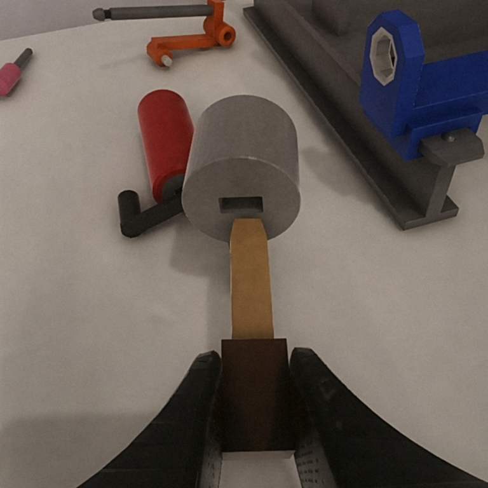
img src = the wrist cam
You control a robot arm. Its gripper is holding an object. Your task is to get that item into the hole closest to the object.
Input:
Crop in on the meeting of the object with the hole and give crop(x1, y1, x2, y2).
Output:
crop(130, 180, 300, 350)
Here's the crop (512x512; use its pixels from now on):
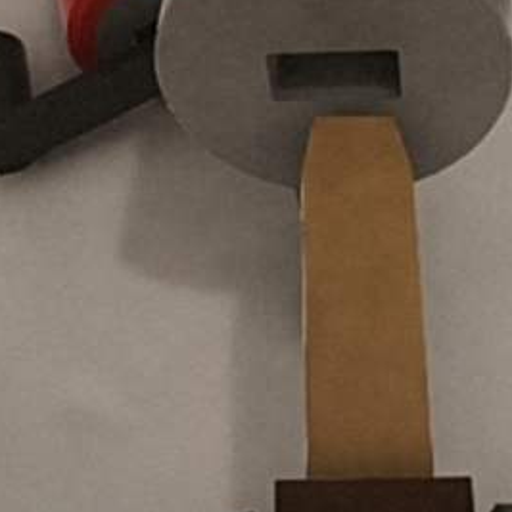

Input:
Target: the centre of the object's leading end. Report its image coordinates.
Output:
[353, 119]

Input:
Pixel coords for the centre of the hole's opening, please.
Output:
[334, 76]

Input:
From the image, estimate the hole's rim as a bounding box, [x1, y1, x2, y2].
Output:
[264, 49, 401, 101]

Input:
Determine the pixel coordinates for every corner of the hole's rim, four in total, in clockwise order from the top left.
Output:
[264, 53], [398, 49], [401, 98], [272, 101]

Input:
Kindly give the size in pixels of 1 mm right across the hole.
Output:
9.0

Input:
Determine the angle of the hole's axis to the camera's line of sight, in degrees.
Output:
43 deg

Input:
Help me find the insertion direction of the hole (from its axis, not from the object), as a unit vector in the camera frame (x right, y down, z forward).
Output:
[0.04, -0.75, 0.67]

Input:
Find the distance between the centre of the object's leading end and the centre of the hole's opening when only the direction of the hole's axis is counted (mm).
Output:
2.2 mm

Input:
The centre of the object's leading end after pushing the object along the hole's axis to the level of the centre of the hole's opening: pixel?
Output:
[354, 106]

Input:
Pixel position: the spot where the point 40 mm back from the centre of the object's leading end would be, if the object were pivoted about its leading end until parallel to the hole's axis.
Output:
[337, 421]

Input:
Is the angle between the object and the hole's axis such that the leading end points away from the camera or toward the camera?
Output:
toward

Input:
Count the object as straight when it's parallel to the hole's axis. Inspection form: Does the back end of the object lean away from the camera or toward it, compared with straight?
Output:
The back end leans 7° away from the camera.

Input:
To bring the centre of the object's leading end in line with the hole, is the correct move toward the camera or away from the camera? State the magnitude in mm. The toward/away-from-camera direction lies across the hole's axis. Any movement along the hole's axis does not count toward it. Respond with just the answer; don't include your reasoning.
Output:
toward, 4.5 mm

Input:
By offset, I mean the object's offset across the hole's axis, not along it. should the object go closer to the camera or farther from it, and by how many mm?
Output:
closer to the camera, 4.5 mm

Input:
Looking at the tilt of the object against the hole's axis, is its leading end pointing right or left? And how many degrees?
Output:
left, 4 deg

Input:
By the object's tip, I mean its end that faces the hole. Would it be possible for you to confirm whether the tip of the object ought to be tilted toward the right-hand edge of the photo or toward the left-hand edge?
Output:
It ought to be tilted toward the right-hand edge.

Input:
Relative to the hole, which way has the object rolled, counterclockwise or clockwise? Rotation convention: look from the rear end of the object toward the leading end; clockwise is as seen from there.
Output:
clockwise
